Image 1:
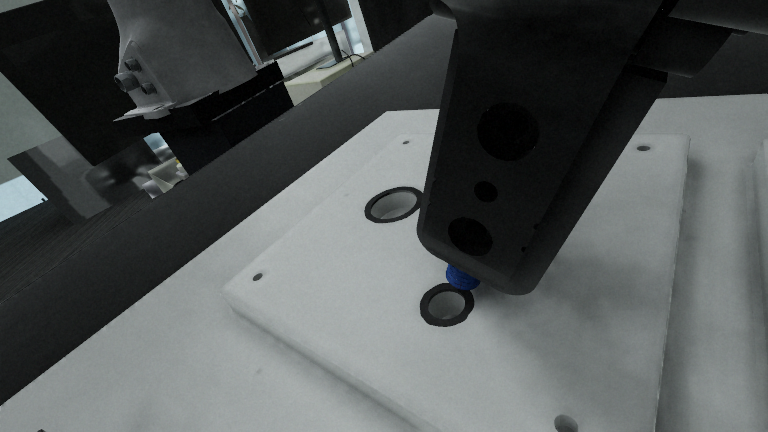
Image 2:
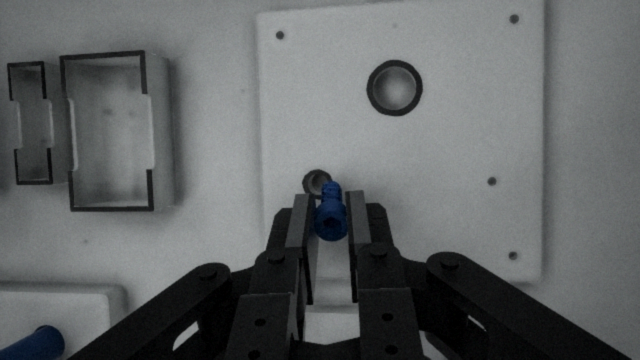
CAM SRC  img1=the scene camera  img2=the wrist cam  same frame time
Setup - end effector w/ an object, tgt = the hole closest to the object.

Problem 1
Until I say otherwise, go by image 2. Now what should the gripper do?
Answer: Swing the object's tail end 7° left and 20° up in the image, pivoting on its leading end. Shift the object 6.2 mm left and 1.8 mm up in the image. Then push it straight in.
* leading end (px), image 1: x=462, y=277
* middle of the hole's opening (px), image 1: x=446, y=303
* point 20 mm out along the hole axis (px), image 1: x=427, y=240
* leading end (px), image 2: x=331, y=189
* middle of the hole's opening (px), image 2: x=317, y=184
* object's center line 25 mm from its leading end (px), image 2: x=331, y=221
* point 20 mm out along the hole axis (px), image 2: x=308, y=189
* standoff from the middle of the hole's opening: 3.5 mm
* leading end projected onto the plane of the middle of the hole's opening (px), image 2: x=332, y=189
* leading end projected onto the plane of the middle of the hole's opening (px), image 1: x=464, y=287
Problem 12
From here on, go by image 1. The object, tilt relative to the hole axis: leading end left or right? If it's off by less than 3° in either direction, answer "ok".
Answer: left
